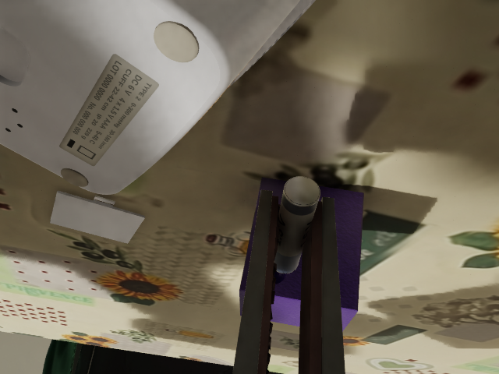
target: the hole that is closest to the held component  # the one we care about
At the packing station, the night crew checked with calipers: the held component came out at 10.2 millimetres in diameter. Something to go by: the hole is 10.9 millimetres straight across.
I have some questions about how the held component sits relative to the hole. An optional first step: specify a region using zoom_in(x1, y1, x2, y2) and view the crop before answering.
zoom_in(210, 200, 380, 370)
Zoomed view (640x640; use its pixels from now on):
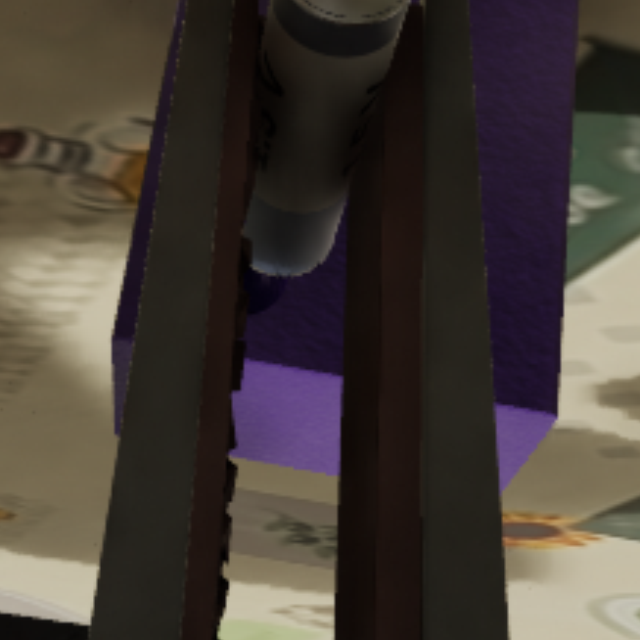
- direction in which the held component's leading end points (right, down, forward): [-0.05, 0.59, 0.81]
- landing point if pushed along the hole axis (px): (258,339)
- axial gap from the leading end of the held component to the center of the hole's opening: 30 mm
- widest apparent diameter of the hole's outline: 98 px
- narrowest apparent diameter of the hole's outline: 91 px

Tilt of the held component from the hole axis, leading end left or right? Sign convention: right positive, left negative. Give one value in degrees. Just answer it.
-2

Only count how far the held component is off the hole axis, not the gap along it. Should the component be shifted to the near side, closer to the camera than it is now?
No

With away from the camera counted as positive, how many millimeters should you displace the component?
8 mm

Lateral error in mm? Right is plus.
3 mm

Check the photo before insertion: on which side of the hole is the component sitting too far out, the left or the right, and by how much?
The right, 3 mm
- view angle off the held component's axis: 27 degrees

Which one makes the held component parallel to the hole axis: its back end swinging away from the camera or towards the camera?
towards

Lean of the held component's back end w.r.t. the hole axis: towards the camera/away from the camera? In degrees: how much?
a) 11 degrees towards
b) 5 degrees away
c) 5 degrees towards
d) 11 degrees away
b
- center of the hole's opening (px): (240,268)
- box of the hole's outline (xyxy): [191, 223, 288, 315]
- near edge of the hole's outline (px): (232,315)
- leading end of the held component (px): (278,233)
